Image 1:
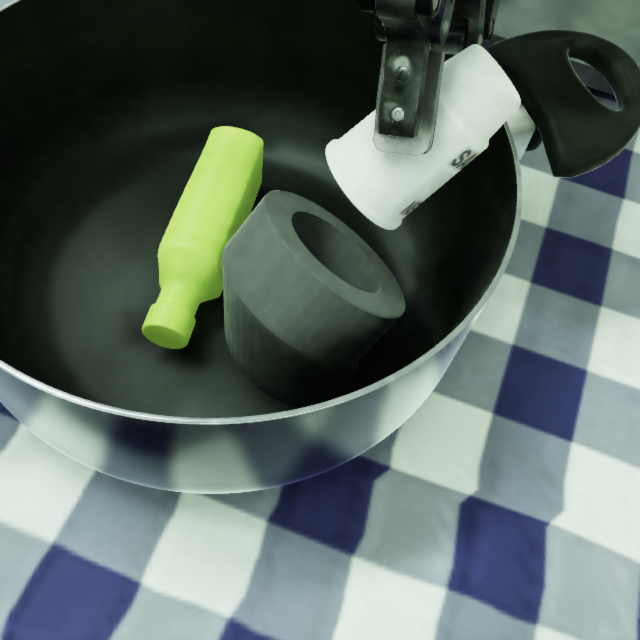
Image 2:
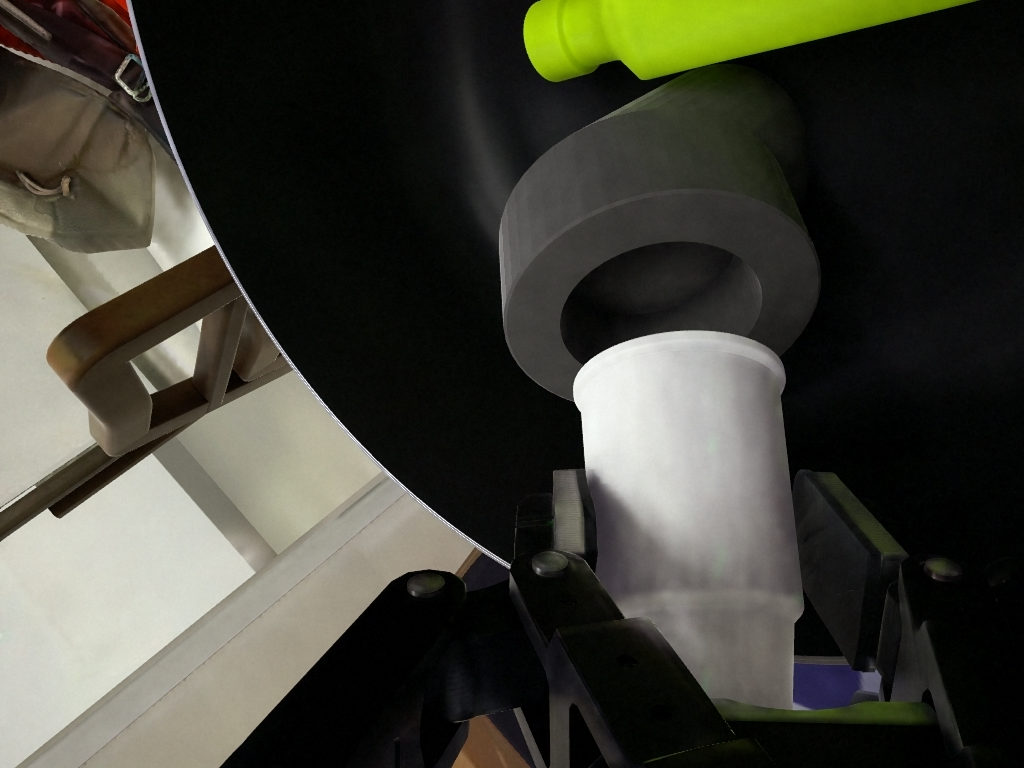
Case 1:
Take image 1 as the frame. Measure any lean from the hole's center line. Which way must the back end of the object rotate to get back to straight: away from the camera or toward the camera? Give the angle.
Away from the camera, 6°
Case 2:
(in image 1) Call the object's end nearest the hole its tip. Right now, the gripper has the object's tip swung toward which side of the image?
Left
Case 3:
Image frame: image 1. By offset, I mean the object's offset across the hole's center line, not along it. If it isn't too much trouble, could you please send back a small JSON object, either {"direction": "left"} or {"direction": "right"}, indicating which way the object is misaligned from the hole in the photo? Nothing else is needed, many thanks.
{"direction": "left"}
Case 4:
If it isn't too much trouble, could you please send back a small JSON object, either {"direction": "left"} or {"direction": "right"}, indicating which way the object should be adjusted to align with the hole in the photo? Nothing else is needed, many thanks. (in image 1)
{"direction": "right"}
